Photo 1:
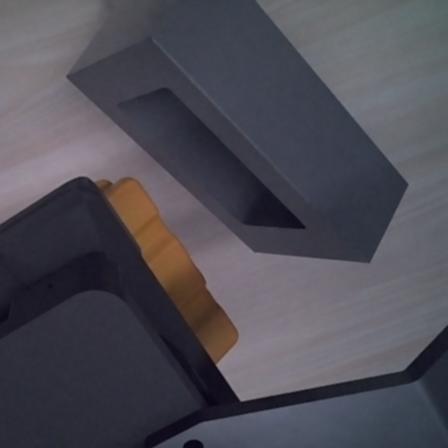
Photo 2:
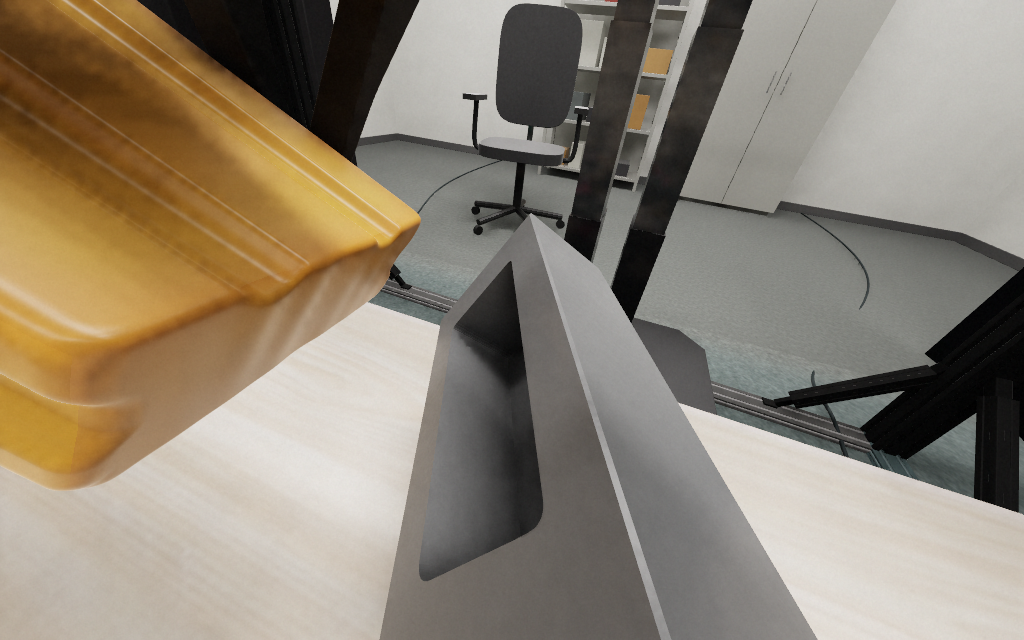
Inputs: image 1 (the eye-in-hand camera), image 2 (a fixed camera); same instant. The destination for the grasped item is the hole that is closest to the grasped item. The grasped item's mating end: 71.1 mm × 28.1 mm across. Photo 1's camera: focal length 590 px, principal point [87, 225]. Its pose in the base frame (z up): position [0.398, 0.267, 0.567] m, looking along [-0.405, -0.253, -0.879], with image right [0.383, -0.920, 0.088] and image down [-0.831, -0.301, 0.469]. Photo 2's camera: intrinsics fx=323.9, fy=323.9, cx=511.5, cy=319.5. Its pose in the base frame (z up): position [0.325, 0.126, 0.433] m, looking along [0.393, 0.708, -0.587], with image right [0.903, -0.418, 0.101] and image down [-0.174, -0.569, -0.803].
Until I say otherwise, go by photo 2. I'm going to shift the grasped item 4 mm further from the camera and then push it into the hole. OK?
Not yet. Swing the grasped item's tail end 7.8° toward the bottom of the picture and 14.0° nearer to the camera, pivoting on its leading end. Then make that move, and guide it straight in.
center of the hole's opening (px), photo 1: [210, 166]
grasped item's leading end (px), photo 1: [171, 255]
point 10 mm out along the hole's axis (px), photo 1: [197, 188]
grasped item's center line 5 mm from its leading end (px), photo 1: [161, 264]
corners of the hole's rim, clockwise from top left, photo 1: [113, 103], [167, 86], [308, 229], [243, 226]
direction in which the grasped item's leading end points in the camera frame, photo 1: [0.73, -0.62, 0.29]
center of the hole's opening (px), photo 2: [477, 377]
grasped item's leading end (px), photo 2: [325, 308]
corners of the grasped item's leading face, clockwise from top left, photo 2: [96, 360], [428, 220], [384, 295], [86, 515]
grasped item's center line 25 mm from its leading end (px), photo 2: [200, 225]
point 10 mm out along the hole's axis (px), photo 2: [442, 360]
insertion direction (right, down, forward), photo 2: [0.77, 0.48, 0.41]
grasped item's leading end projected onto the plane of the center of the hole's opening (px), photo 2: [481, 384]
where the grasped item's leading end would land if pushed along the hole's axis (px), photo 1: [220, 172]
